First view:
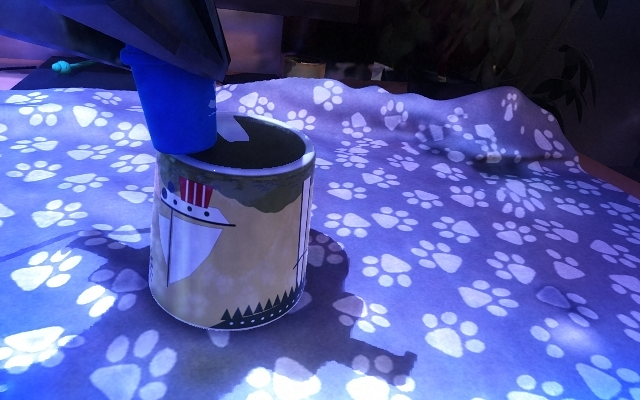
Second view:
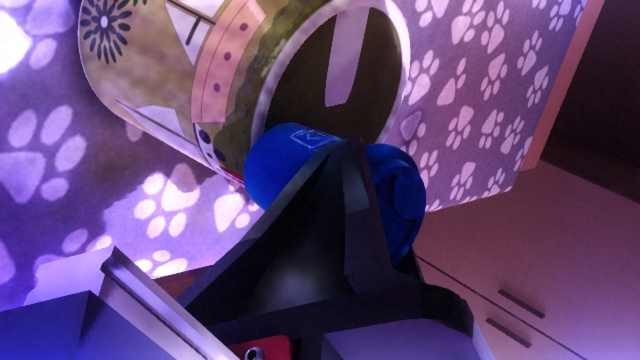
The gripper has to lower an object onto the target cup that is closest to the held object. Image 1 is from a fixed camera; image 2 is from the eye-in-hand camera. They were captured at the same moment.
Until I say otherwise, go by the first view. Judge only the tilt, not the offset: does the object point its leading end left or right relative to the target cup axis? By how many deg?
right, 8°
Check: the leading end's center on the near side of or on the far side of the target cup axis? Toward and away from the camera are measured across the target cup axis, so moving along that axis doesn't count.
near side
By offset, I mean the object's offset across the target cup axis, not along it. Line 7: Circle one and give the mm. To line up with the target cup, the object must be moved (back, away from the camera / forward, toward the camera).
Back, away from the camera, 20 mm
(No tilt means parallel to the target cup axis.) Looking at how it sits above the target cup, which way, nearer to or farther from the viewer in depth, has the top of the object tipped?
Away from the viewer
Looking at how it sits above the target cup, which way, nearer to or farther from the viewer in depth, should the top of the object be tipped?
Toward the viewer
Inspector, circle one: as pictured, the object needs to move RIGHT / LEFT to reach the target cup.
Right
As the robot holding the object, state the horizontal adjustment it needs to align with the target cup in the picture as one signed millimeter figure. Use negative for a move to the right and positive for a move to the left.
-24 mm
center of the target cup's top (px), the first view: (239, 139)
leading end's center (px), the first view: (186, 144)
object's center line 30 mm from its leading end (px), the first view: (175, 74)
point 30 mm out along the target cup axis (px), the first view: (241, 79)
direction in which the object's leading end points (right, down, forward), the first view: [0.01, 0.89, 0.45]
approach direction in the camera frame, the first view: [-0.13, 0.87, 0.47]
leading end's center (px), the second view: (278, 164)
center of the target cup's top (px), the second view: (337, 104)
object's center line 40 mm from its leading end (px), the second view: (370, 217)
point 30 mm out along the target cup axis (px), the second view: (410, 140)
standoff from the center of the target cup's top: 5 mm
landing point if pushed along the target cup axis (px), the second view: (268, 158)
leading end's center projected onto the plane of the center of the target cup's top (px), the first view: (186, 154)
